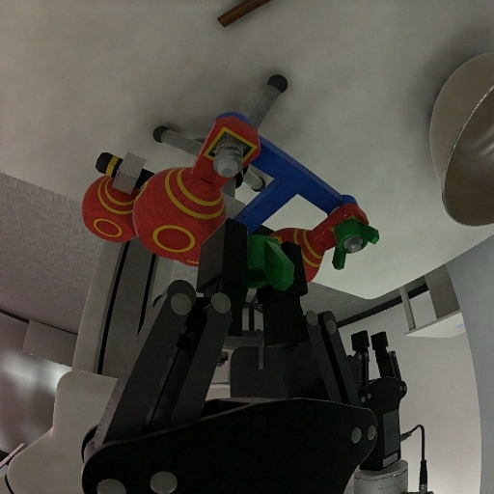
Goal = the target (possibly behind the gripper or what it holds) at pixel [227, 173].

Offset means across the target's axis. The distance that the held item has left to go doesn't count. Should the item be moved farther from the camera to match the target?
No

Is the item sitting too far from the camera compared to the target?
Yes

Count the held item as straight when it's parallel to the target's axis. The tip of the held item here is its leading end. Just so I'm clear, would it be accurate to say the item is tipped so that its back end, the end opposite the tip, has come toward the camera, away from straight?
No

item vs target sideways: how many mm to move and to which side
10.0 mm, left

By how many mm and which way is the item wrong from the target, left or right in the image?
10.0 mm right

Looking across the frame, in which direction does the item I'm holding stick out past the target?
To the right.
